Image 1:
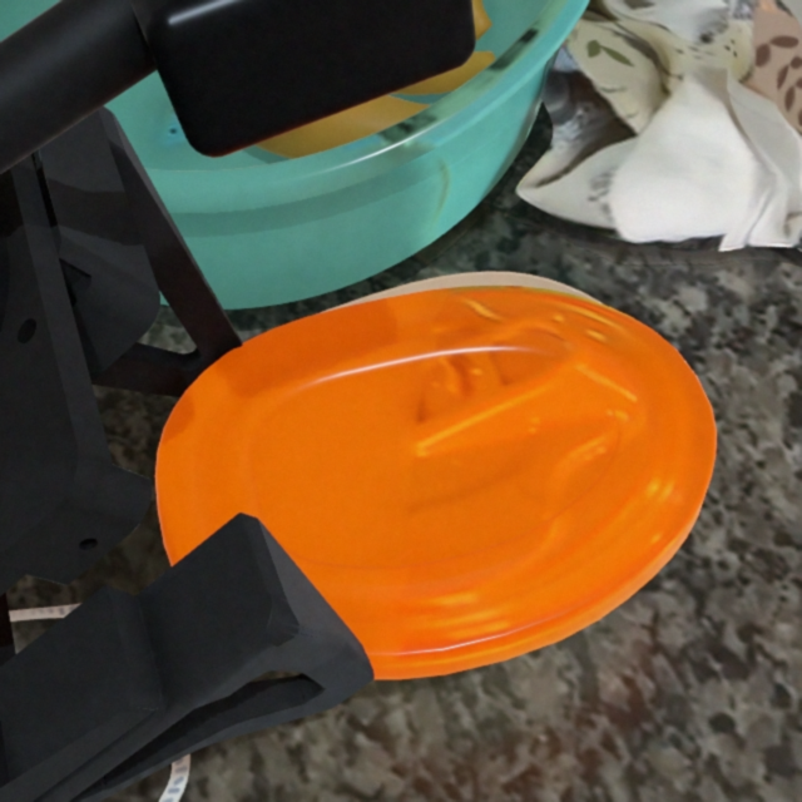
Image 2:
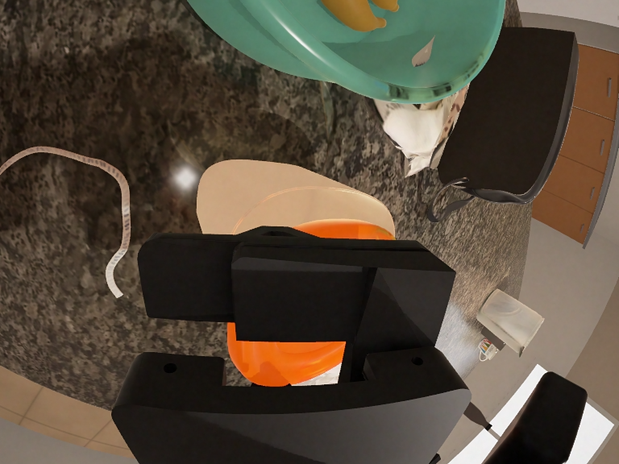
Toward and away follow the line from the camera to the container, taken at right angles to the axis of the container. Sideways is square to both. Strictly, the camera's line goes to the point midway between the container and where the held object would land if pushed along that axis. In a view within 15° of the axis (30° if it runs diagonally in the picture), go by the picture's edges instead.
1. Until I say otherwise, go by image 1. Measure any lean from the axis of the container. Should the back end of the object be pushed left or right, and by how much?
Left, 9°
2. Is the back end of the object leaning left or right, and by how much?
Right, 9°
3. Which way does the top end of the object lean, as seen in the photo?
Right
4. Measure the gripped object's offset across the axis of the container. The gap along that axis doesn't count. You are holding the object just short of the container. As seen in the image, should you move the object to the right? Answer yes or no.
No
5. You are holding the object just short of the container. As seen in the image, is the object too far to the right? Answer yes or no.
Yes
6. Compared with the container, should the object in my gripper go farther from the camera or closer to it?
It should go farther from the camera.
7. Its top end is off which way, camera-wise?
Away from the camera.
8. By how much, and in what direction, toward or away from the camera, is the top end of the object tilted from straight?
8° away from the camera
